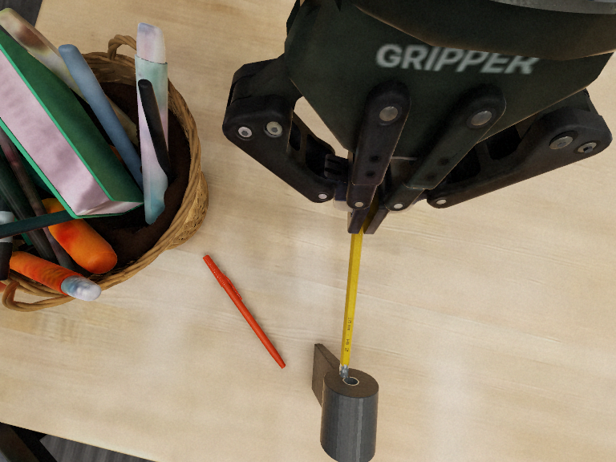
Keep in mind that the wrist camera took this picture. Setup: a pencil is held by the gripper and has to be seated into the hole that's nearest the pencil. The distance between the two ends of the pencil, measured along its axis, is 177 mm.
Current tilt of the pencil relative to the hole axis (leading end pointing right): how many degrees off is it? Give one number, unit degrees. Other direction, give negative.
-2

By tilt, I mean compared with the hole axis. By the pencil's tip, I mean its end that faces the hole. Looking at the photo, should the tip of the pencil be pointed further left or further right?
It should be pointed further right.

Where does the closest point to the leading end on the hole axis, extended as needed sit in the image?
(351, 375)

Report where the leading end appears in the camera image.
(343, 374)

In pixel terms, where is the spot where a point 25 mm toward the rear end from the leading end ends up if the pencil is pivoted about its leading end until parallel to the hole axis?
(345, 343)

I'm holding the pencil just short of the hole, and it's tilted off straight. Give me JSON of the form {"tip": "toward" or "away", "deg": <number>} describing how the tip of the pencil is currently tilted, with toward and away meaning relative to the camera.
{"tip": "away", "deg": 21}

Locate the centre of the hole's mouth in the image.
(350, 380)

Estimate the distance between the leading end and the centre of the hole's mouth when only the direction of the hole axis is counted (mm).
4.7

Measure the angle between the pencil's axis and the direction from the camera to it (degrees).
43

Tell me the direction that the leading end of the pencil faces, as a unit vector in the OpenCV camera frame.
[-0.03, 0.95, 0.32]

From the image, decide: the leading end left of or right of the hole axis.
Left
